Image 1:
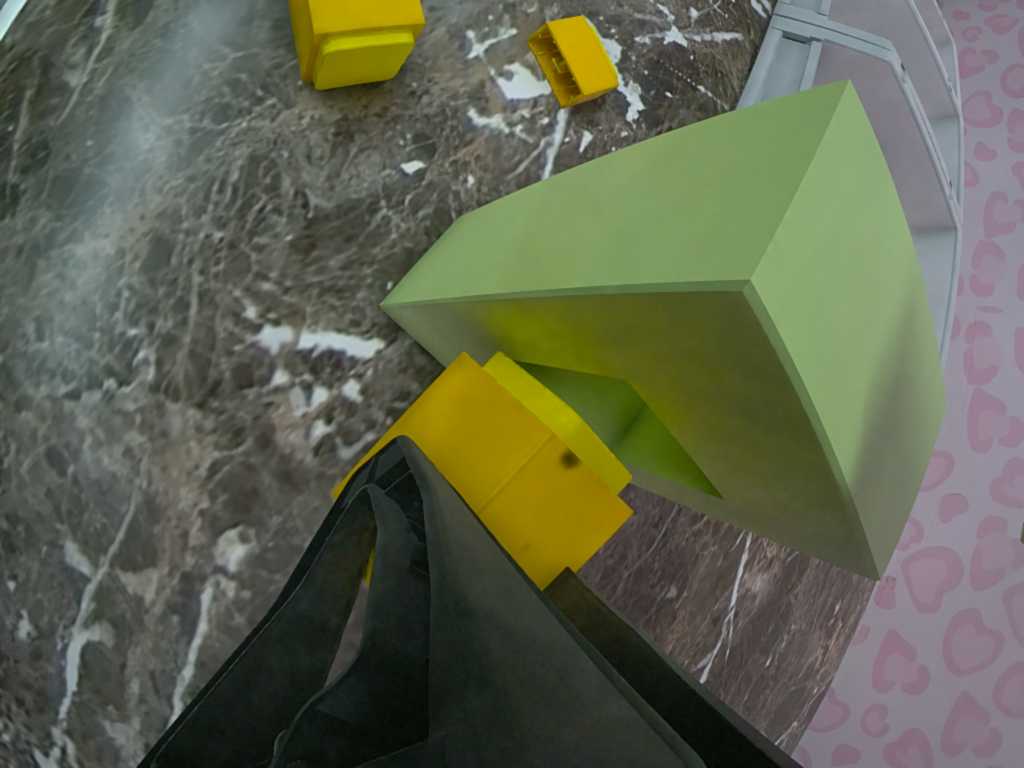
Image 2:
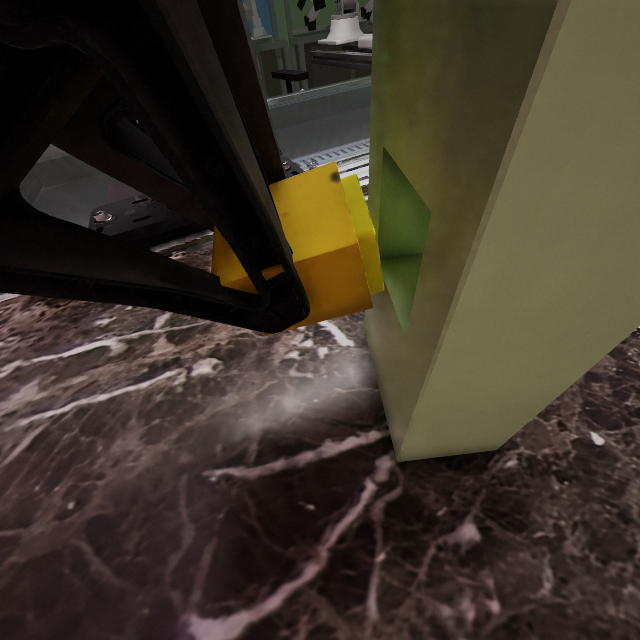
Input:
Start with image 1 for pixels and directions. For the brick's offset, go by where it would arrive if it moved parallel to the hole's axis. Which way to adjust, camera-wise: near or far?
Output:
Far.
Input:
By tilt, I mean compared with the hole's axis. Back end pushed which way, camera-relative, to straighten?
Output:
Toward the camera.
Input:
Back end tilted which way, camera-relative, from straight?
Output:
Away from the camera.
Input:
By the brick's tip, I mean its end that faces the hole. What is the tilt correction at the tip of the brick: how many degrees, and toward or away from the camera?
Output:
9° away from the camera
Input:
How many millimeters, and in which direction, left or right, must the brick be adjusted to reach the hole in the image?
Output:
9.2 mm, right
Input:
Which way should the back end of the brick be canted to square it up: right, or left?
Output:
It should be canted right.
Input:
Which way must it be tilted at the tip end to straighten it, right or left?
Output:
left
